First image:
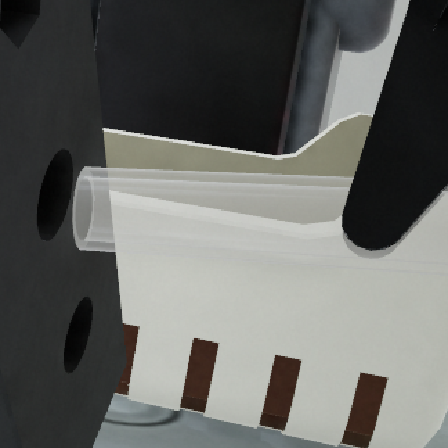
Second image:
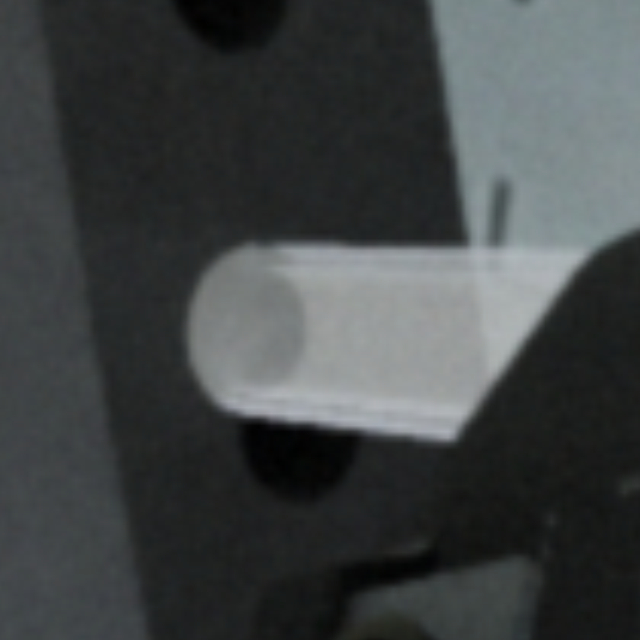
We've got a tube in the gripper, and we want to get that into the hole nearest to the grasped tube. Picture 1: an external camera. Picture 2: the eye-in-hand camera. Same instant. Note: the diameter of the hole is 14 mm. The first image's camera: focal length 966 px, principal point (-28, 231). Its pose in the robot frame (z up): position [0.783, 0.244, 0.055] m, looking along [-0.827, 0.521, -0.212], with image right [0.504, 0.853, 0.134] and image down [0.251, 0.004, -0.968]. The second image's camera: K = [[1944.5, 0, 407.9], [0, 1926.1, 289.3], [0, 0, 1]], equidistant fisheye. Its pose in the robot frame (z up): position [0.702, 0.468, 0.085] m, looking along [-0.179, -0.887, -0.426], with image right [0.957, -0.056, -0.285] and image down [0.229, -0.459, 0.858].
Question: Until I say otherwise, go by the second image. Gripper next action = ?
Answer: Tilt the tube's back end 5 degrees up in the image and 7 degrees away from the camera, pivoting on its leading end. Shift the tube 7 mm down in the image and 6 mm away from the camera. Then slide it straight in.
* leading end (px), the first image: (84, 208)
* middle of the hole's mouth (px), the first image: (55, 195)
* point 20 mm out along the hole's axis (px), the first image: (188, 223)
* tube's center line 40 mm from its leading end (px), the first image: (359, 223)
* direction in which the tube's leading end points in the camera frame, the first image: [-0.93, -0.06, 0.37]
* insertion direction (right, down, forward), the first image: [-0.89, -0.21, 0.40]
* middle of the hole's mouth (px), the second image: (301, 417)
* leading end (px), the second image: (256, 329)
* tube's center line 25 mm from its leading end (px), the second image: (492, 345)
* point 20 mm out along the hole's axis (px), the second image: (504, 411)
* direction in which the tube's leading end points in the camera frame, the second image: [-0.68, -0.03, 0.73]
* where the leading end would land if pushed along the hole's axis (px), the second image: (239, 330)
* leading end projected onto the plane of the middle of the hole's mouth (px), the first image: (73, 206)
